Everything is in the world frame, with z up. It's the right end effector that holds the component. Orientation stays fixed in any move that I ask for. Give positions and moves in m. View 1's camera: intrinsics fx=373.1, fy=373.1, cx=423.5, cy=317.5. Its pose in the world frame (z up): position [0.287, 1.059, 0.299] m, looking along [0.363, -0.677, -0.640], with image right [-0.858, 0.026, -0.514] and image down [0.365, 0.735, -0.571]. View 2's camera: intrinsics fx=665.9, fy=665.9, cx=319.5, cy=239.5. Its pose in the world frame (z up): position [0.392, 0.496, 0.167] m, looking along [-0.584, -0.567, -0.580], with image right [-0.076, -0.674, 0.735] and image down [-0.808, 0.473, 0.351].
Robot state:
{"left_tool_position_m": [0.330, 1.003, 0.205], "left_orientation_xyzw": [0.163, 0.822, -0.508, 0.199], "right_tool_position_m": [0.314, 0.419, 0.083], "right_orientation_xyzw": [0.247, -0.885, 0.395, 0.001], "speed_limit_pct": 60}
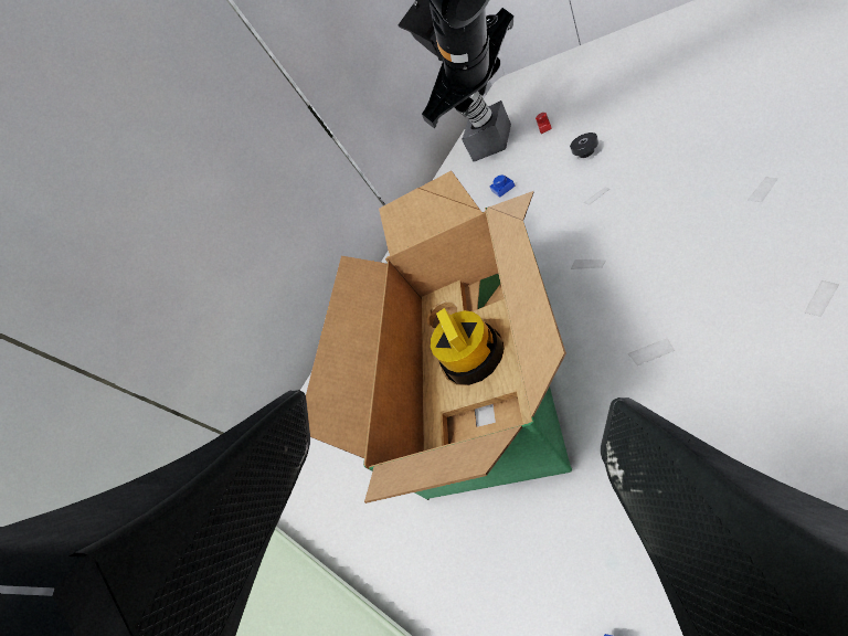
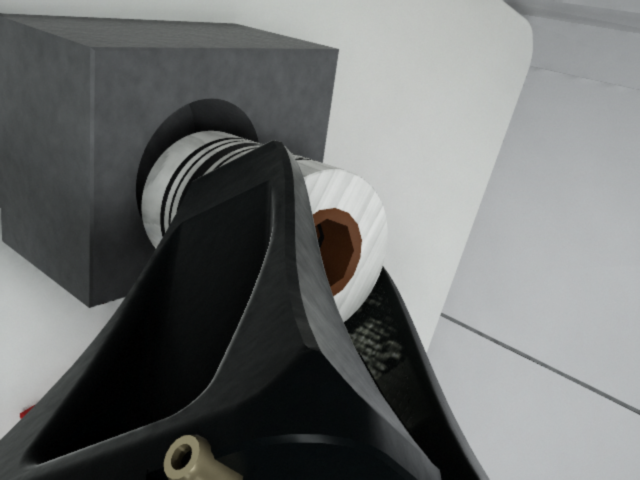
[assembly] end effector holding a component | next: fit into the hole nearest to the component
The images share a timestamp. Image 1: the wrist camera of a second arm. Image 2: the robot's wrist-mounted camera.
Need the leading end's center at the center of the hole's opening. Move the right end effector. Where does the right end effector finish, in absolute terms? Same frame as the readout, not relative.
[0.317, 0.415, 0.078]

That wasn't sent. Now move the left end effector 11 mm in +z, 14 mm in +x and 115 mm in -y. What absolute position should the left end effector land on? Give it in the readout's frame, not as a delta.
[0.344, 0.888, 0.216]

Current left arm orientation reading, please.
[0.163, 0.822, -0.508, 0.199]
